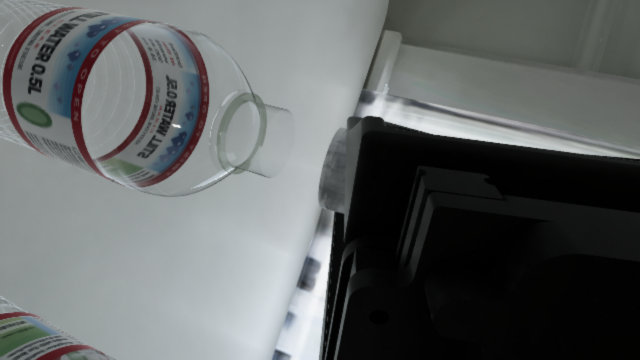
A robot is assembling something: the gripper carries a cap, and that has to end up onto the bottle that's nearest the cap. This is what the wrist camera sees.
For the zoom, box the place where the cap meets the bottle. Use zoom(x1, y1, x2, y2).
zoom(150, 50, 370, 270)
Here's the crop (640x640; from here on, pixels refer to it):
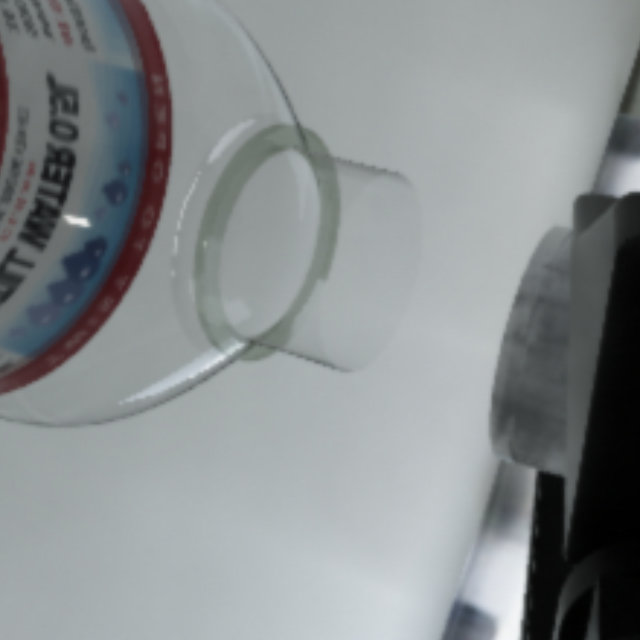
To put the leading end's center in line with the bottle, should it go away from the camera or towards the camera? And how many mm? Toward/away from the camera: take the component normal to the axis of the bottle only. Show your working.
Leading end at (531, 343), bottle at (279, 246)
Gap along the axis ≈ 32.9 mm
Pushed straight on, it lands at (295, 274)
Its miss has a component of 23.7 px away from the camera
Scale that way ≈ 4.1 px/mm
Offset = 23.7 / 4.1 = 5.8 mm
Answer: 5.8 mm towards
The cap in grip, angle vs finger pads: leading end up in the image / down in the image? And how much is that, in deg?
0 deg
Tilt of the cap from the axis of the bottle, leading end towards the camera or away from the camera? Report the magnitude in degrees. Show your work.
Leading end at (531, 343)
10 mm back along its center line: (612, 364)
If it were straight, that would be at (610, 366)
The difference has a component of 1.7 px away from the camera
At about 2.01 px/mm, that's 1.7 / 2.01 = 0.8 mm
Its tail end leans asin(0.8 / 10) = 5° that way, so its leading end points towards the camera
Answer: 5 deg towards
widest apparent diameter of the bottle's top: 243 px
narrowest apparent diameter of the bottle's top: 127 px
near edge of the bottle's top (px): (211, 225)
